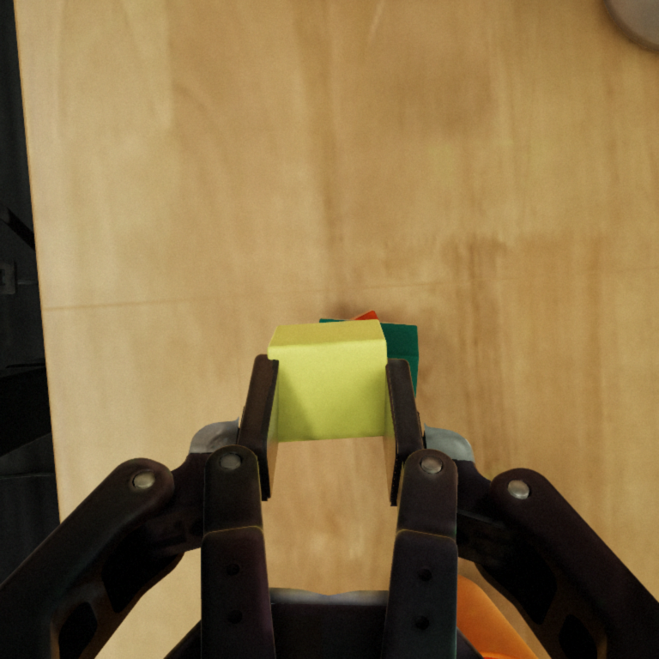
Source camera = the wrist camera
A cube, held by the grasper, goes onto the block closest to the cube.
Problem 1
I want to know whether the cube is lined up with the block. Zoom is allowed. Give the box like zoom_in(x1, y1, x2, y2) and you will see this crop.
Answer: zoom_in(200, 230, 480, 510)
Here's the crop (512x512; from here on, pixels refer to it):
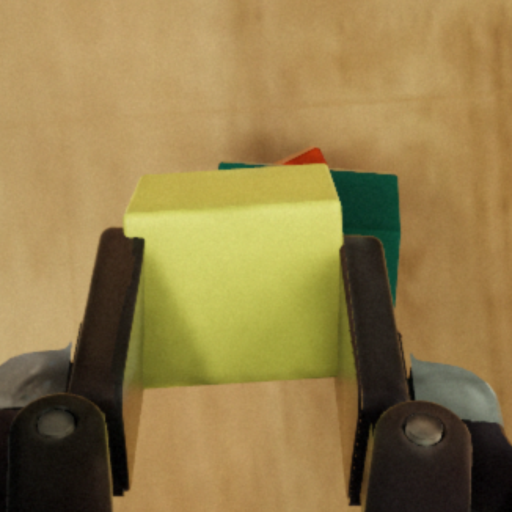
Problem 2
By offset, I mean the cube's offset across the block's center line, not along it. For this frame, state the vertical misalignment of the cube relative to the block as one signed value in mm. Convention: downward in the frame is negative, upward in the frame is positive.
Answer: +5 mm
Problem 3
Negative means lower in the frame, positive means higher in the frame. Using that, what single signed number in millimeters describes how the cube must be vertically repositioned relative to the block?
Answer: -5 mm
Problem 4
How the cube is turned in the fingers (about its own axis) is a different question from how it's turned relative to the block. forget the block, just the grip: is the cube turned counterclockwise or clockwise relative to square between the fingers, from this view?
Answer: counterclockwise
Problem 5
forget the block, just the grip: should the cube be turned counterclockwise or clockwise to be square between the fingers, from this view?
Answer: clockwise
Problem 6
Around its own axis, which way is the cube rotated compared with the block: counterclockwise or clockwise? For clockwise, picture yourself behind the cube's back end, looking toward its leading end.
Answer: Counterclockwise
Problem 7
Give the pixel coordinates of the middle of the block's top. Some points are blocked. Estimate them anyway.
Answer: (304, 264)
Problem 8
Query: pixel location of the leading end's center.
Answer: (238, 251)
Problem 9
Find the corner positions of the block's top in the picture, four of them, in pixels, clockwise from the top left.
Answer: (214, 214), (402, 230), (395, 314), (207, 298)
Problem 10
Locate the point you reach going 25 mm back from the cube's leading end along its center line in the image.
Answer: (236, 272)
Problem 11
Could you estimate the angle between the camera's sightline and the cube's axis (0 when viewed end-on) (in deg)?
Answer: 8.0 degrees
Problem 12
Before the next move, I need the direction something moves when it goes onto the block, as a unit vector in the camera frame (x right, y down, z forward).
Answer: [0.02, -0.05, 1.00]
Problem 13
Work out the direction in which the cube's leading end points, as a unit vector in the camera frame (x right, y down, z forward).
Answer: [0.01, -0.08, 1.00]
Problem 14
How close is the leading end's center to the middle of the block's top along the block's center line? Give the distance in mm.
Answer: Hard to tell from nearly end-on: about 15 to 38 mm. A look from the side would settle it.
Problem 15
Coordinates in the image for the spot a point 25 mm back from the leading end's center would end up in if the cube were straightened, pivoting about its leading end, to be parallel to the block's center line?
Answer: (236, 268)
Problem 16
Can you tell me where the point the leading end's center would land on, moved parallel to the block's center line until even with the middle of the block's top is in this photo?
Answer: (240, 239)
